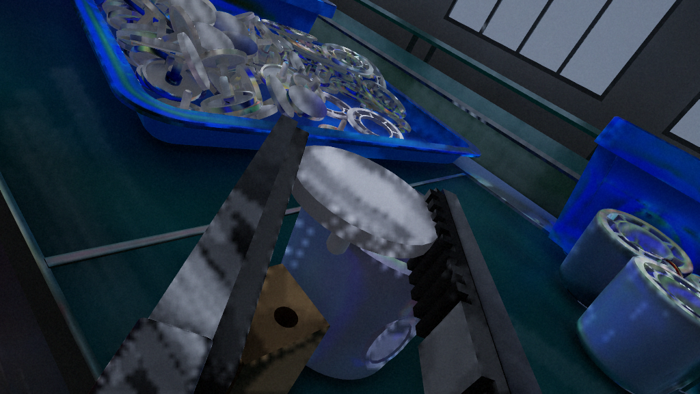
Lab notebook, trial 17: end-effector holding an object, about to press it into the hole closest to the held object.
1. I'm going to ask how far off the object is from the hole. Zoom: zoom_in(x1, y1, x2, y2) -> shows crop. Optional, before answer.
zoom_in(190, 130, 440, 380)
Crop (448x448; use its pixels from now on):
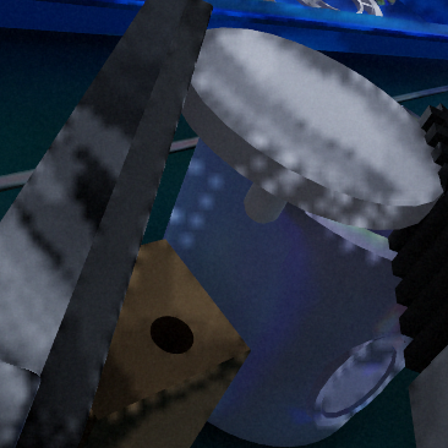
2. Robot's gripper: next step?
Shift the object 2.2 mm to the left and 3.1 mm further from the camera. Then push it straight in.
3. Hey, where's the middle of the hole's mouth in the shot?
(172, 334)
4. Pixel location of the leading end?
(257, 214)
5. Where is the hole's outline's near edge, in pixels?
(163, 350)
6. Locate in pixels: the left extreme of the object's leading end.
(241, 204)
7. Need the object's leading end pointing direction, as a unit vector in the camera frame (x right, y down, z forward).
[-0.44, 0.80, 0.42]
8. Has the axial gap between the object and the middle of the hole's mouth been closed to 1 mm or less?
no
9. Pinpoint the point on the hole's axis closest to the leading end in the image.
(249, 193)
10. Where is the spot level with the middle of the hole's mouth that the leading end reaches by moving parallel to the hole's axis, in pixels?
(177, 357)
